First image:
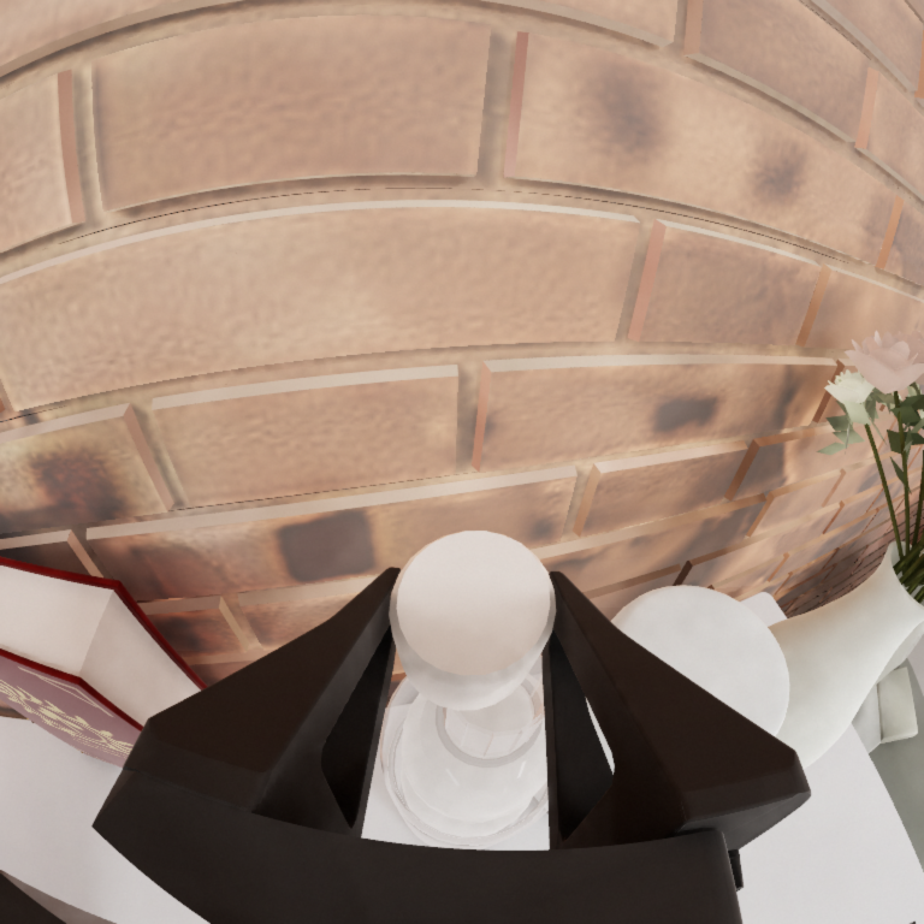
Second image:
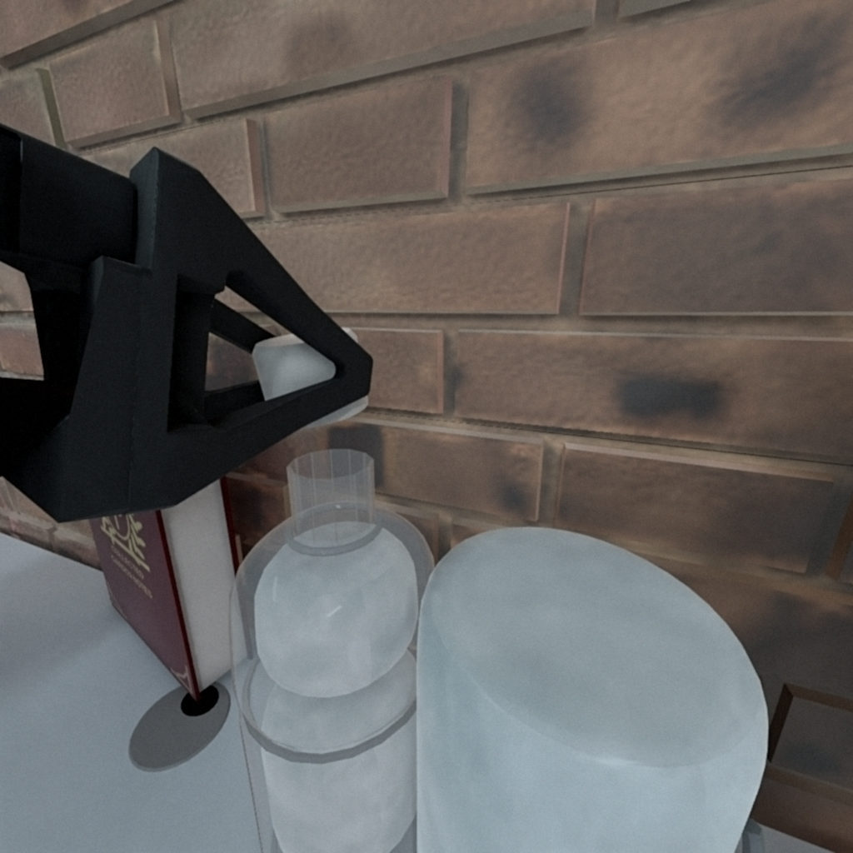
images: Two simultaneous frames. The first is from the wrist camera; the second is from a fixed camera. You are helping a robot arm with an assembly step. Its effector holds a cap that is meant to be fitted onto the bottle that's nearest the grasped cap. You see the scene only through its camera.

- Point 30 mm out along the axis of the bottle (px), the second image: (326, 385)

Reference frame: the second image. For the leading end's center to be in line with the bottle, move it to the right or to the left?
Right

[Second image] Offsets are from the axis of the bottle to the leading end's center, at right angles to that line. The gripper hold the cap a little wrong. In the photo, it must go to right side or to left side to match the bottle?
Right side
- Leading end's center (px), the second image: (321, 410)

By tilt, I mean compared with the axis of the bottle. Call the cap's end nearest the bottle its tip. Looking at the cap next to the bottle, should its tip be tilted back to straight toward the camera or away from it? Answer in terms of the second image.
Its tip should be tilted back toward the camera.
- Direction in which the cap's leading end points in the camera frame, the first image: [-0.03, 0.64, 0.77]
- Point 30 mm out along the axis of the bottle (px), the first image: (515, 639)

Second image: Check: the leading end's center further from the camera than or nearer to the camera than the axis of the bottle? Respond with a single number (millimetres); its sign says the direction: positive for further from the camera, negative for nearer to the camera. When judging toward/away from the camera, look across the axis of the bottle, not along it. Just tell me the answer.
+11.4

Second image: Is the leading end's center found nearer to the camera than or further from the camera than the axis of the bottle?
Further
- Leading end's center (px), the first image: (468, 641)
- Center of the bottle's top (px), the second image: (331, 463)
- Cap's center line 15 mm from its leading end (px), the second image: (312, 373)
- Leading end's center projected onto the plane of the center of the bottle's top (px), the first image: (463, 669)
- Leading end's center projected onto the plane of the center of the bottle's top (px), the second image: (324, 453)
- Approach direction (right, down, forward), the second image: [-0.01, 0.96, 0.28]
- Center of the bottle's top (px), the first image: (499, 685)
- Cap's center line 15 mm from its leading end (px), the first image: (470, 623)
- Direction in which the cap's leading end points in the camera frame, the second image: [0.12, 0.91, 0.39]

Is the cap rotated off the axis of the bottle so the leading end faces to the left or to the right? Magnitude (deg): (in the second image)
9° right

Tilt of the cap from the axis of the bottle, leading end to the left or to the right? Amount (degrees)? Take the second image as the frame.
9° right
